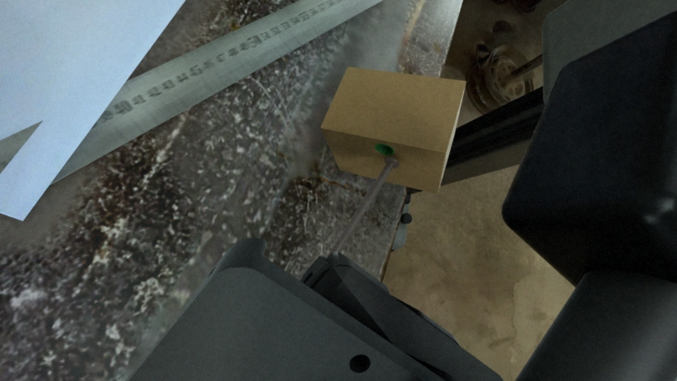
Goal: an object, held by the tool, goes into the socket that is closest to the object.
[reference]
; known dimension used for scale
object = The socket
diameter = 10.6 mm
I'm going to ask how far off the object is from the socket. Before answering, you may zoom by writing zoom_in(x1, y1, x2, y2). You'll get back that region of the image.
zoom_in(340, 130, 440, 230)
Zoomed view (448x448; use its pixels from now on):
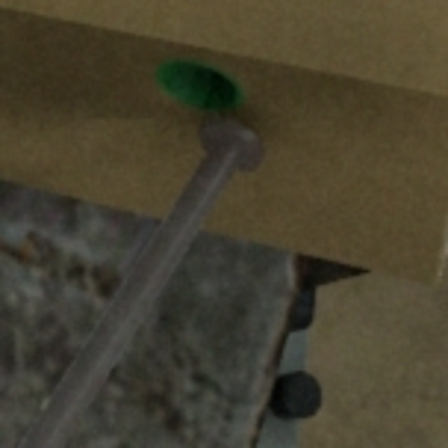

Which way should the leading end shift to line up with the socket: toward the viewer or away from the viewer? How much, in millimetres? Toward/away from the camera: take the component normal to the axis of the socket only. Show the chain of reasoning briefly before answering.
Leading end at (238, 134), socket at (199, 86)
Gap along the axis ≈ 2.6 mm
Pushed straight in, it lands at (243, 118)
Its miss has a component of 16.8 px away from the viewer
Scale that way ≈ 3.62 px/mm
Offset = 16.8 / 3.62 = 4.6 mm
So: Toward, 4.6 mm

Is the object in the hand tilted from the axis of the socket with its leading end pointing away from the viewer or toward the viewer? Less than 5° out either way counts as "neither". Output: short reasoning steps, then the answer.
If it were straight, the object would be seen about 63° from end-on
It's seen about 62° from end-on
Its back end leans 63 - 62 = 1° toward the viewer, so its leading end points away from the viewer
So: neither

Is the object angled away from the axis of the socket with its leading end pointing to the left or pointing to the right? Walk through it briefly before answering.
Leading end at (238, 134)
30 mm back along its center line: (125, 312)
If it were straight, that would be at (169, 335)
The difference has a component of 48.5 px to the left
At about 7.87 px/mm, that's 48.5 / 7.87 = 6.2 mm
Its back end leans asin(6.2 / 30) = 12° that way, so its leading end points to the right
So: Right

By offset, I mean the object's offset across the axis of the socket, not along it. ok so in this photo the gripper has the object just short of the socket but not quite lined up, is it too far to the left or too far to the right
too far to the right

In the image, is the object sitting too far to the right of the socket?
Yes

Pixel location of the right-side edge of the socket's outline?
(237, 98)

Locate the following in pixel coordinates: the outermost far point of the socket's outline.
(193, 104)

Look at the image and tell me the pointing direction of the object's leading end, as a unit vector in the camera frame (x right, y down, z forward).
[0.53, -0.79, 0.31]

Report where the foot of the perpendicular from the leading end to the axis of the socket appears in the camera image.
(193, 102)
